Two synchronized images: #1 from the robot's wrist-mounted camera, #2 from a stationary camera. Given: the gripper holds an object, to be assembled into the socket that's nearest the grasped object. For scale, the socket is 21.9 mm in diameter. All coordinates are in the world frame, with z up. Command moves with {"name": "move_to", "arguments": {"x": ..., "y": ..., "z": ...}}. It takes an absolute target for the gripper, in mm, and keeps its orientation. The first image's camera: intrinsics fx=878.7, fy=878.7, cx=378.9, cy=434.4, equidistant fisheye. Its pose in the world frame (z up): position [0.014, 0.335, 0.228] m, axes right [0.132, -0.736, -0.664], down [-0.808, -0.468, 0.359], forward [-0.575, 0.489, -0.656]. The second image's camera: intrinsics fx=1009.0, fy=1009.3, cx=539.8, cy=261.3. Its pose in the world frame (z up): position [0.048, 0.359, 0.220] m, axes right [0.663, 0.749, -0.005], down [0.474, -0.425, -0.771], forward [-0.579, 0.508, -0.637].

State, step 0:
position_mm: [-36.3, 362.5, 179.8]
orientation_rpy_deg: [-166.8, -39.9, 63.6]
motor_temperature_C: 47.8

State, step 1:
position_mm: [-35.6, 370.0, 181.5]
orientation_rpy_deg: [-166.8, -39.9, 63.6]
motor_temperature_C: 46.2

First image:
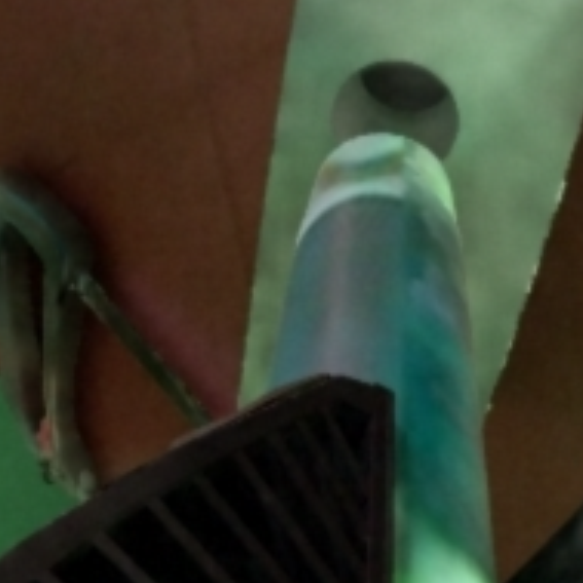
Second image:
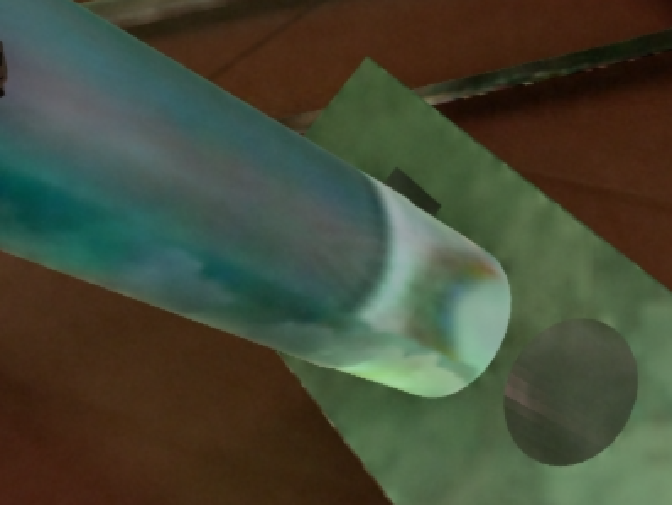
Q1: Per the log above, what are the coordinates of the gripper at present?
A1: [-35.6, 370.0, 181.5]
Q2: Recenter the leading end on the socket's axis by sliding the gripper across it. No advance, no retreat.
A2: {"name": "move_to", "arguments": {"x": -33.3, "y": 370.3, "z": 182.0}}
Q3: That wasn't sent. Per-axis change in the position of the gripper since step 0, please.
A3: [0.7, 7.5, 1.7]
